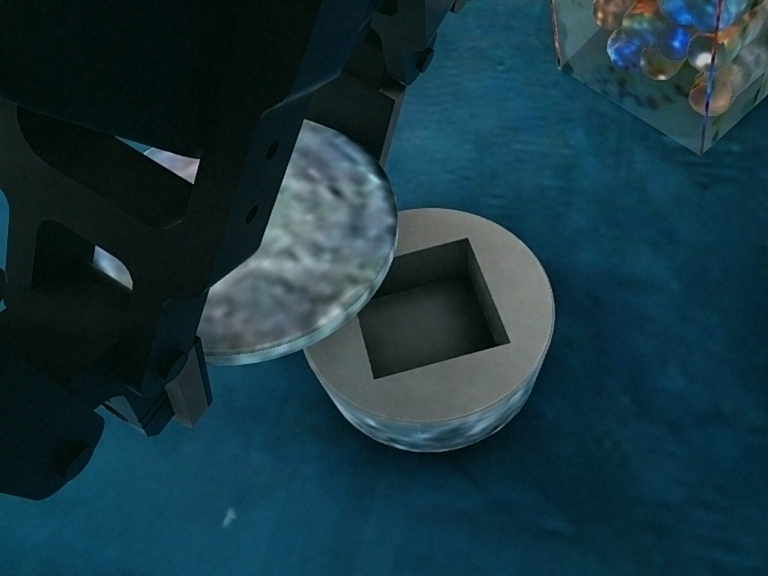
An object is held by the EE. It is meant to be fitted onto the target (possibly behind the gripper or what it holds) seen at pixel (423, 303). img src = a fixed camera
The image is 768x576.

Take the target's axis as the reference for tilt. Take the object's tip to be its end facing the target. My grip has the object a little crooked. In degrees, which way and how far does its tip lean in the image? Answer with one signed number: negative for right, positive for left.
4.0°

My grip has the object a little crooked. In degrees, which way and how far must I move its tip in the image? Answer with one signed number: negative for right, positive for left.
-4.0°

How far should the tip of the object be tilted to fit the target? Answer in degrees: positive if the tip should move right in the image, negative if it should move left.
+4.0°

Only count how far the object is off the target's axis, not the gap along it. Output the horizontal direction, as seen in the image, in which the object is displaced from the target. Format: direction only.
left

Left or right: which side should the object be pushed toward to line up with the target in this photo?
right

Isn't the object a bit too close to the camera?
No

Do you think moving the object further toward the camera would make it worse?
No
